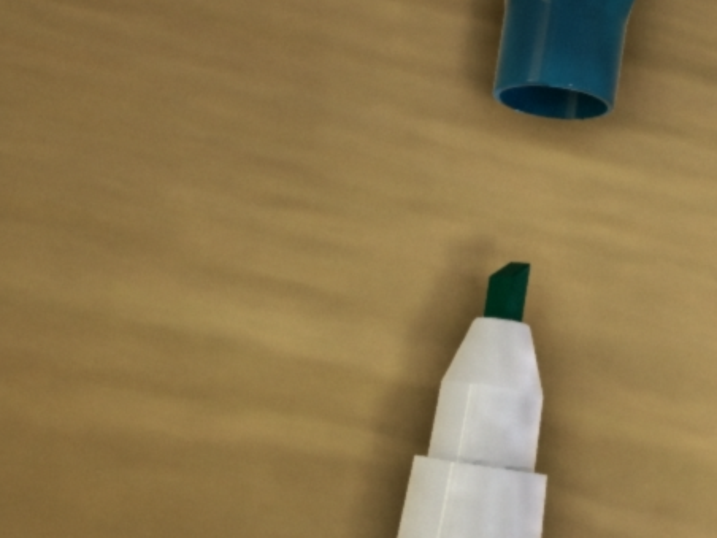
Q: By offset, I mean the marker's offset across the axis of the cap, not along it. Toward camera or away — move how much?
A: 2.2 mm away from the camera.

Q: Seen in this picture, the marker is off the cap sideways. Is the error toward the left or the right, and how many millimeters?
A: Toward the left, 1.7 mm

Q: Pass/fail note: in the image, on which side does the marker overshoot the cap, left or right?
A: Left
